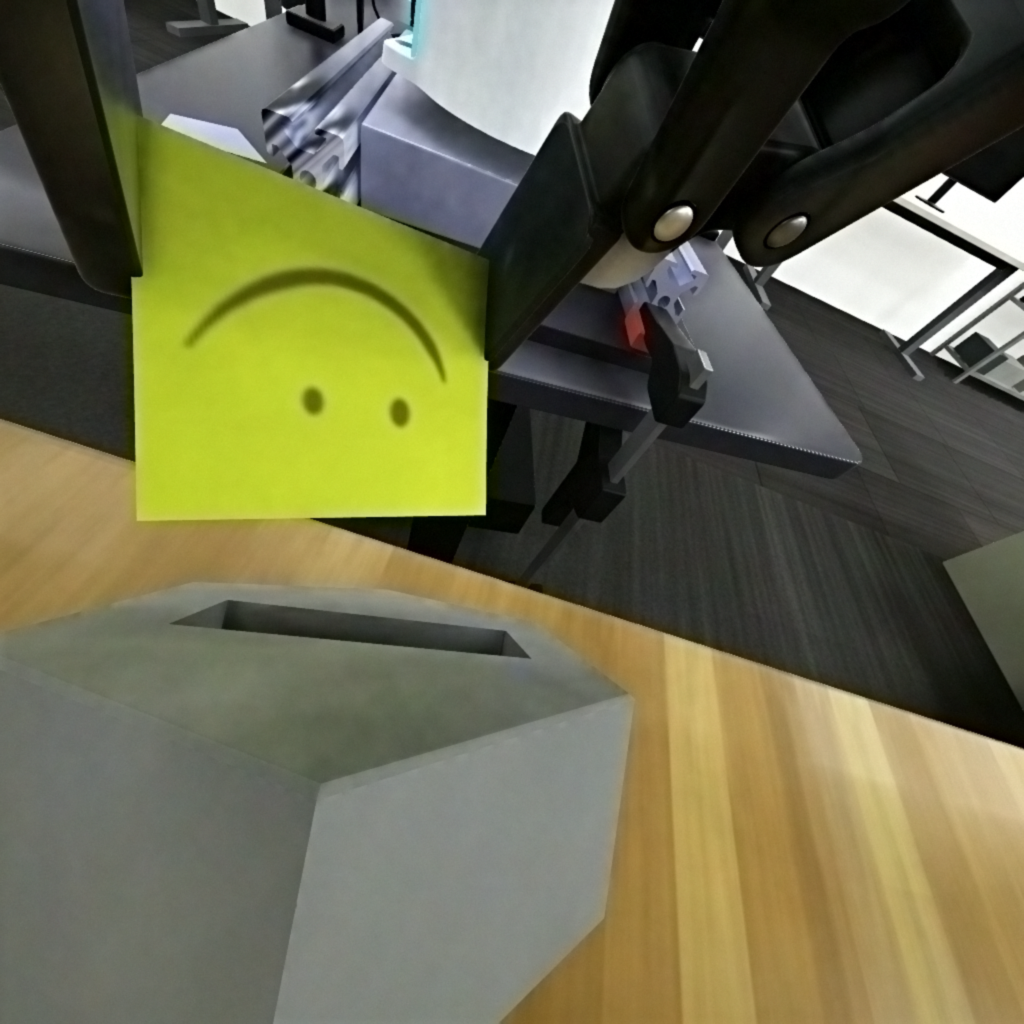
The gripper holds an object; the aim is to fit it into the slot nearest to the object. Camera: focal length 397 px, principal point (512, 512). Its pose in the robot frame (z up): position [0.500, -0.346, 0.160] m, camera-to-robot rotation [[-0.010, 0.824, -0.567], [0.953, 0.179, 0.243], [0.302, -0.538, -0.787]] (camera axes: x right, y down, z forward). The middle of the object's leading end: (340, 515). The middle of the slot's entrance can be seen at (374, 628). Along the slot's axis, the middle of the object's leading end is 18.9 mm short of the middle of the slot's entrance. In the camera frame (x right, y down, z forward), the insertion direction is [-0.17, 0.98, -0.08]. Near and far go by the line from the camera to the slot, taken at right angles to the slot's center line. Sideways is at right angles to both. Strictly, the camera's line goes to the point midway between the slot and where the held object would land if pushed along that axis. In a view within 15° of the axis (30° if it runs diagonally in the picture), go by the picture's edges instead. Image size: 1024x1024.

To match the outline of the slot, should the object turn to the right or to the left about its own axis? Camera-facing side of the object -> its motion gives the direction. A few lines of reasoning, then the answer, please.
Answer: Across its leading end, its midline runs from (148, 518) to (467, 514)
Matched to the slot, that would run from (171, 516) to (481, 515)
So it's rolled about 21° to the right
Answer: left
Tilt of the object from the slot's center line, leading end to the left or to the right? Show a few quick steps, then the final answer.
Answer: Leading end at (340, 515)
30 mm back along its center line: (339, 349)
If it were straight, that would be at (372, 358)
The difference has a component of 33.1 px to the left
At about 6.0 px/mm, that's 33.1 / 6.0 = 5.5 mm
Its tail end leans asin(5.5 / 30) = 11° that way, so its leading end points to the right
Answer: right
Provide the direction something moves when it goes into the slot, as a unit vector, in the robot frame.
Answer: [0.85, 0.00, -0.52]
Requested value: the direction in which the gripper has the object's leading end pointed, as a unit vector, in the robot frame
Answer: [0.81, 0.18, -0.56]
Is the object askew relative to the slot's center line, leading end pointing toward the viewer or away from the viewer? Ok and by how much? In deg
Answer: away, 2 degrees
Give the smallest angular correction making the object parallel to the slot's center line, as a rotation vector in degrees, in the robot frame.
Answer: [-5, -3, -9]
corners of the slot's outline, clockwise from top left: (168, 624), (227, 599), (505, 630), (531, 658)
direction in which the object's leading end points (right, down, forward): [-0.01, 1.00, 0.02]
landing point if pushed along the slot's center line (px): (319, 620)
